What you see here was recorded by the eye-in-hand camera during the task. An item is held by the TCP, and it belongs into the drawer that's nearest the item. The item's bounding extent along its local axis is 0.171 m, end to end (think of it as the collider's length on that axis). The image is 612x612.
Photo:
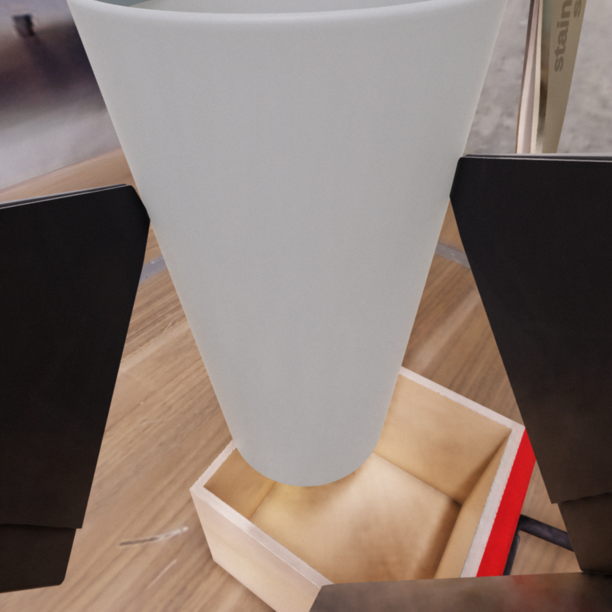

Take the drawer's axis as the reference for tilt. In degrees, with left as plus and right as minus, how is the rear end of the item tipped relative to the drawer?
+3°

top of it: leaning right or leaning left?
left

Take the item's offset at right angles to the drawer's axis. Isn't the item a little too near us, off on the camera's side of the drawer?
No

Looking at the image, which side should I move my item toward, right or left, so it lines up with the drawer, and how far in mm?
Right, 30.7 mm

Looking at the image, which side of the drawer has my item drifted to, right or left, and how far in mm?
Left, 30.7 mm
